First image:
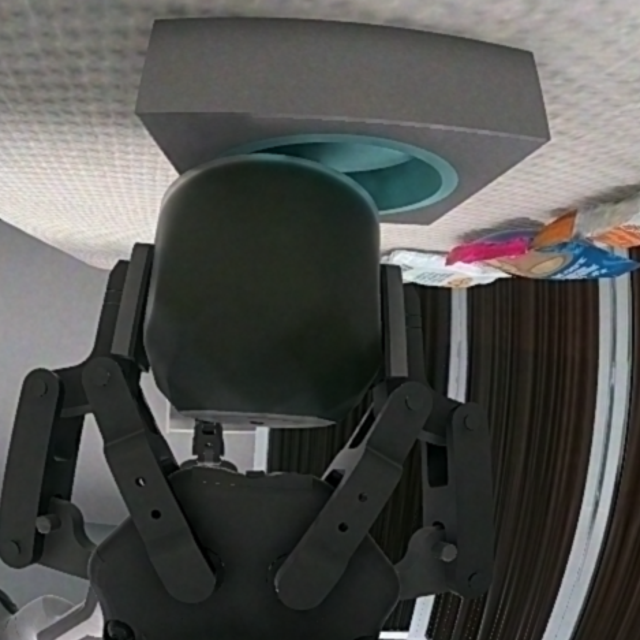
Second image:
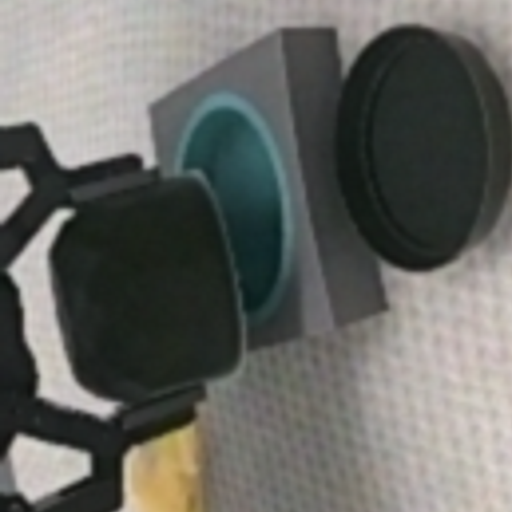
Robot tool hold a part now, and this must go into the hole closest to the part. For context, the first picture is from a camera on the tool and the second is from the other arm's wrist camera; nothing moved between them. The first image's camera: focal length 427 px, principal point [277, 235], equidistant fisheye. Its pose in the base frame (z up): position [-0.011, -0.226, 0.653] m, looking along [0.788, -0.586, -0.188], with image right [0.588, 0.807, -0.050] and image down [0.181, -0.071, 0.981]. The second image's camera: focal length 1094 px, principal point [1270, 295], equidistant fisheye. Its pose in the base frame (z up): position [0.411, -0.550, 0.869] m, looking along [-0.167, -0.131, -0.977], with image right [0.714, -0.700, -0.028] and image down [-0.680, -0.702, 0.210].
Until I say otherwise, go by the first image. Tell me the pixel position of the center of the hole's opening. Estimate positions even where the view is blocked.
[330, 186]
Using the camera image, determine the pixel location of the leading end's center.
[268, 226]
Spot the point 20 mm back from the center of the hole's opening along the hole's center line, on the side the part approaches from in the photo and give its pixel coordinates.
[329, 242]
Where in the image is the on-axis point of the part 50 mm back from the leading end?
[260, 369]
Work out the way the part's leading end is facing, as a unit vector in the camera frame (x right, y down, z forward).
[0.04, -0.86, 0.50]
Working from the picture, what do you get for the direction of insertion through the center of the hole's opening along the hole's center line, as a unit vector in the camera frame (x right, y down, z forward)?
[0.05, -0.98, 0.19]
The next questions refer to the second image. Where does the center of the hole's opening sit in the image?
[228, 212]
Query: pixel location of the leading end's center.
[214, 273]
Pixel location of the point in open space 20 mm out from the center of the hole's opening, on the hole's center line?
[189, 220]
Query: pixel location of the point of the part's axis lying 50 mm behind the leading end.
[98, 307]
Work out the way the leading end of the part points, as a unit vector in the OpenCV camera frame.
[0.35, -0.24, 0.90]
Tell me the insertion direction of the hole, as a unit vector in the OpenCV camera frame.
[0.03, -0.21, 0.98]
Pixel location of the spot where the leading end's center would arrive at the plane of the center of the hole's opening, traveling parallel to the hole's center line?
[242, 265]
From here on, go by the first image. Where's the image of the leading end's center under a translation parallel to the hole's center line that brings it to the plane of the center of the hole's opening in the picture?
[270, 185]
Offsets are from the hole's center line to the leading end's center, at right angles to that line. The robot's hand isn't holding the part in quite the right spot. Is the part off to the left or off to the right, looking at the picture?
It's off to the left.
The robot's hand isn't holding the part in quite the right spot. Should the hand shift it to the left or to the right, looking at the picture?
It should shift it to the right.
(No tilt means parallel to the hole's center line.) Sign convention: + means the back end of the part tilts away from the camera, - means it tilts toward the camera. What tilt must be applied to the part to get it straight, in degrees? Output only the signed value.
+19
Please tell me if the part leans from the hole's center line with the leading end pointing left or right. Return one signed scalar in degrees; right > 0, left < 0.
-1
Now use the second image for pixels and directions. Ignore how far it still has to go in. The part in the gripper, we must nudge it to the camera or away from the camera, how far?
Away from the camera, 3.8 mm.
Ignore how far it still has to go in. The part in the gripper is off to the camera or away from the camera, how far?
To the camera, 3.8 mm.
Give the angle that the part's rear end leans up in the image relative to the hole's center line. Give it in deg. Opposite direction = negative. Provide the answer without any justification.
0
